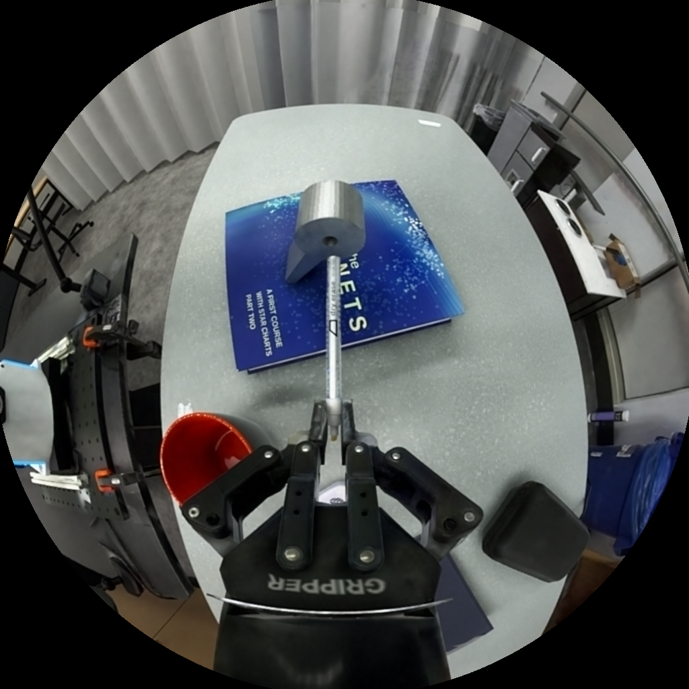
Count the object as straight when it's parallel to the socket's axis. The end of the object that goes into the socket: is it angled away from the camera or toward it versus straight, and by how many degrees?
Toward the camera, 8°
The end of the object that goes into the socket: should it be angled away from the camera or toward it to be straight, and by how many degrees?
Away from the camera, 8°
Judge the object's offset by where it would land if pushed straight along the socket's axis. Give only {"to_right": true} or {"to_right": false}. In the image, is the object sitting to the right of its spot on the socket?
{"to_right": true}
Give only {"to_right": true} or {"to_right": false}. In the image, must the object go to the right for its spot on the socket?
{"to_right": false}
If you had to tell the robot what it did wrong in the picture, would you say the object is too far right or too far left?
I'd say it's too far right.
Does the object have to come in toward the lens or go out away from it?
in
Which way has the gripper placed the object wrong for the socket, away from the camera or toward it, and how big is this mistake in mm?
Away from the camera, 3.3 mm.
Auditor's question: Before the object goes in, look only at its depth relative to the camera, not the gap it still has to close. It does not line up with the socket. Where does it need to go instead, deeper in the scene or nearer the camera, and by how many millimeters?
Nearer the camera, 3.3 mm
